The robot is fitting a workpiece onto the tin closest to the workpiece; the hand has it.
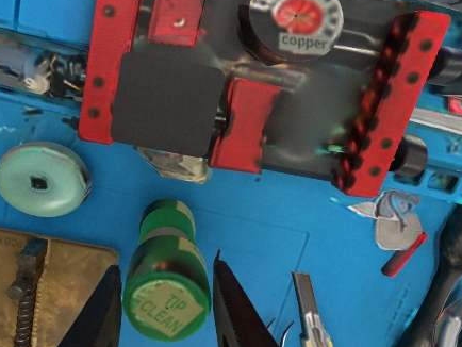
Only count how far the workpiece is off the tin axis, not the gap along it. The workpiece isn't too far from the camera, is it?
No, it isn't.
